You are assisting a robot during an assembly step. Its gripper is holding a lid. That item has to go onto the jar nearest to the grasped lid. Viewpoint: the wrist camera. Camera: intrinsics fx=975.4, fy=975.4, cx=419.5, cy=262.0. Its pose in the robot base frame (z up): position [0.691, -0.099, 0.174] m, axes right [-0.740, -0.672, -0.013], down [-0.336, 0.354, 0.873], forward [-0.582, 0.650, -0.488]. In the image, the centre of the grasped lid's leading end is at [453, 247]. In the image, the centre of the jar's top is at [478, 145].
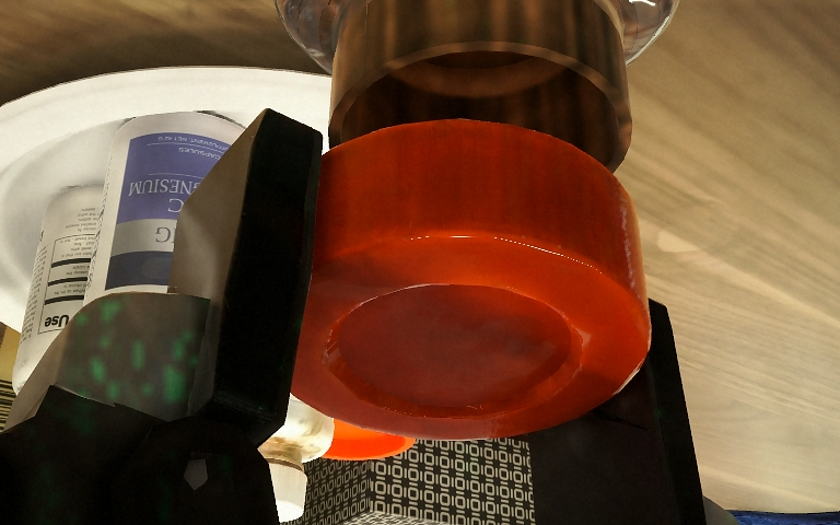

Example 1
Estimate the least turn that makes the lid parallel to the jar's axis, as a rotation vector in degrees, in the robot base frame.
[-5, -5, 0]
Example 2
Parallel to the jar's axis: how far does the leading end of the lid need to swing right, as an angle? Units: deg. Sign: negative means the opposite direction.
0.1
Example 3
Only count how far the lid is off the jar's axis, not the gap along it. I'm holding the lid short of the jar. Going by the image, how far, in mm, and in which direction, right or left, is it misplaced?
3.3 mm, left
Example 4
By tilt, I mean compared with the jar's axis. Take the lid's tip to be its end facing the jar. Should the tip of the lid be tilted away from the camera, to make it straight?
No
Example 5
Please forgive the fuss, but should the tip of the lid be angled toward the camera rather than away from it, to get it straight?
Yes
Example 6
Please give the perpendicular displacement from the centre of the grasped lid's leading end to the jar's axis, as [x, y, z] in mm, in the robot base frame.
[0.6, -5.3, 0.0]
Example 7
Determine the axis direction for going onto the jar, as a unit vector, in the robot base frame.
[0.00, 0.00, -1.00]
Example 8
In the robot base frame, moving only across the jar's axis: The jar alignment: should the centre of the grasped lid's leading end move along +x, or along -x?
+x
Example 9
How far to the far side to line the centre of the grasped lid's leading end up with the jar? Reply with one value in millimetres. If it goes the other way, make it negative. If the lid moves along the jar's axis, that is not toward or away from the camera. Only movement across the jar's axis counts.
-4.1
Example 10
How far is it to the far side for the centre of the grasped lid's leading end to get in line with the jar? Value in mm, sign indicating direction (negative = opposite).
-4.1
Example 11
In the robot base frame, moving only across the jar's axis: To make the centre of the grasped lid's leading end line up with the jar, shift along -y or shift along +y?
-y
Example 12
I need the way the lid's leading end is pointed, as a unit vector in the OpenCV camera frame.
[0.02, -0.80, 0.59]
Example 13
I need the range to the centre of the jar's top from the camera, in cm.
12.1 cm
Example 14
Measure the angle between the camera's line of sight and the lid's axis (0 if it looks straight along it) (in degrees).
52.6
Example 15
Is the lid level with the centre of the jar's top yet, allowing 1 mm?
no
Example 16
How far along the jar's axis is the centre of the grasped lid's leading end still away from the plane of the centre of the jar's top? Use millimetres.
12.1 mm
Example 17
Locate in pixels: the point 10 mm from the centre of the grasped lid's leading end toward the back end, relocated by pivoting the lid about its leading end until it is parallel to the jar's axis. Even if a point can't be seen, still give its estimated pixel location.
[453, 322]
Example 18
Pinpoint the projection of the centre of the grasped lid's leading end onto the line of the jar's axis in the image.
[480, 229]
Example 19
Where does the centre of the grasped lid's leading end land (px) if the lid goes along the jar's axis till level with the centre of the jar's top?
[452, 164]
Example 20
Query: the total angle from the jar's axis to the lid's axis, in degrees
7.3
